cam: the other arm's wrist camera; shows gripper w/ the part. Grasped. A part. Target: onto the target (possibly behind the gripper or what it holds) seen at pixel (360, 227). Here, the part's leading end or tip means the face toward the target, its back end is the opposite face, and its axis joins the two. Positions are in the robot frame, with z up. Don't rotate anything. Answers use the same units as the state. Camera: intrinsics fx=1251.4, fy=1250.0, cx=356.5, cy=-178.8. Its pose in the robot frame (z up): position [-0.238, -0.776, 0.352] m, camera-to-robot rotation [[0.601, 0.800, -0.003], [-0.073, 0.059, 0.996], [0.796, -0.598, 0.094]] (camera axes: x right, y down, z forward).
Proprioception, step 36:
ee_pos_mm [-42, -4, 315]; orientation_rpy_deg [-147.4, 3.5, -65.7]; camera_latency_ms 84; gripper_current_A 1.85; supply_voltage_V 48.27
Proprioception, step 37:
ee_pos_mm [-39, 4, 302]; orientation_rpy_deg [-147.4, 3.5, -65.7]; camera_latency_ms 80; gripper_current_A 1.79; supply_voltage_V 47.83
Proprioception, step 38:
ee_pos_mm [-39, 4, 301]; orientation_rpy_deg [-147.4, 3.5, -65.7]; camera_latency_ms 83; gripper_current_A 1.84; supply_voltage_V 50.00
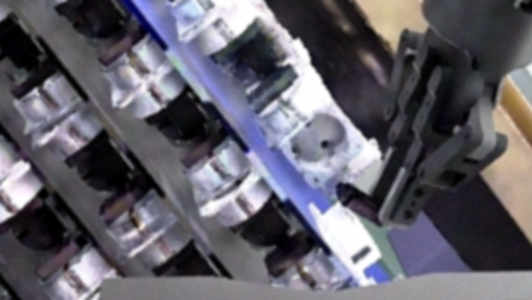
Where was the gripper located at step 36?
[-42, -4, 315]
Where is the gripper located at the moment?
[-39, 4, 301]
